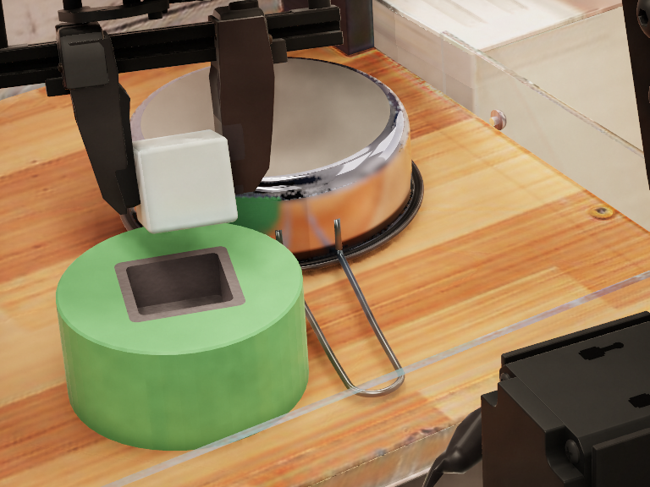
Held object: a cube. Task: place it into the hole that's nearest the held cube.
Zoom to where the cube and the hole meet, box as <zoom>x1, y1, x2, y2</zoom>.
<zoom>100, 110, 370, 380</zoom>
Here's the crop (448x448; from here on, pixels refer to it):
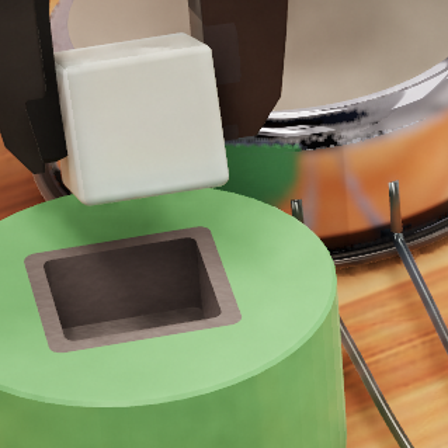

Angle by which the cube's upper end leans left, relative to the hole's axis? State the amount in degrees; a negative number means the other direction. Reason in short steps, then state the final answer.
Lower end at (146, 187)
20 mm back along its center line: (130, 68)
If it were straight, that would be at (136, 82)
The difference has a component of 4.1 px left
At about 6.1 px/mm, that's 4.1 / 6.1 = 0.7 mm
Its upper end leans asin(0.7 / 20) = 2° that way, so its lower end points right
=> +2

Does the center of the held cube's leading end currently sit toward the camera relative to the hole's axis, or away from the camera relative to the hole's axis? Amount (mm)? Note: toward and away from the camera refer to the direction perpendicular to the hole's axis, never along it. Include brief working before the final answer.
Lower end at (146, 187), hole at (131, 288)
Gap along the axis ≈ 16.9 mm
Pushed straight in, it lands at (154, 273)
Its miss has a component of 13.0 px away from the camera
Scale that way ≈ 3.17 px/mm
Offset = 13.0 / 3.17 = 4.1 mm
=> 4.1 mm away

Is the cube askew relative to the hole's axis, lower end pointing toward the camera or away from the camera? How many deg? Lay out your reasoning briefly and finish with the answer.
If it were straight, the cube would be seen about 59° from end-on
It's seen about 81° from end-on
Its upper end leans 81 - 59 = 22° away from the camera, so its lower end points toward the camera
=> 22° toward

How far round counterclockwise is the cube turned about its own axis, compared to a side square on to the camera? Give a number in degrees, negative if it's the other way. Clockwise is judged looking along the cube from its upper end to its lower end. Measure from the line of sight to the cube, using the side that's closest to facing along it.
+7

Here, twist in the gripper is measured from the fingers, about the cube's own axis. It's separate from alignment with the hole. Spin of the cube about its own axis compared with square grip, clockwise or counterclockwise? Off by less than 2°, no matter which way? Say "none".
counterclockwise
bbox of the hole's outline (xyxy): [41, 236, 223, 342]
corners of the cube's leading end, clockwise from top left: (62, 188), (207, 166), (231, 186), (81, 208)
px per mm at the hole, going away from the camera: 3.2
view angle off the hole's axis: 58°
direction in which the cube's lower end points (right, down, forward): [0.12, 0.98, 0.17]
